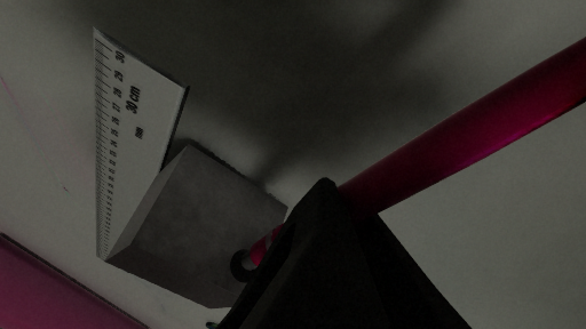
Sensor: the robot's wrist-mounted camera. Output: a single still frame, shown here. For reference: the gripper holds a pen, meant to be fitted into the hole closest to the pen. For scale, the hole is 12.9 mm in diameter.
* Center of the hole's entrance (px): x=244, y=265
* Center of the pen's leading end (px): x=249, y=261
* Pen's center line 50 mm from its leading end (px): x=311, y=225
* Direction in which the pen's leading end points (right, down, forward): [-0.45, 0.42, 0.79]
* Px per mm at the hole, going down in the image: 2.6
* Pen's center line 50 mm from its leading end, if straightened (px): x=335, y=238
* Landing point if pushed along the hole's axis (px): x=246, y=262
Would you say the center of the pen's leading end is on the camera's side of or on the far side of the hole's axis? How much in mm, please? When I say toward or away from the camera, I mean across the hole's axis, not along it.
Far side, 0.9 mm
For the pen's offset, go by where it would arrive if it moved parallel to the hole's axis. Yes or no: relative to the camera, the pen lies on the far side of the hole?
Yes
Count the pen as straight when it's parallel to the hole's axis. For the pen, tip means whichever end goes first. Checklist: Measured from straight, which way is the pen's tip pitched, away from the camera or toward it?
The tip is pitched 8° away from the camera.
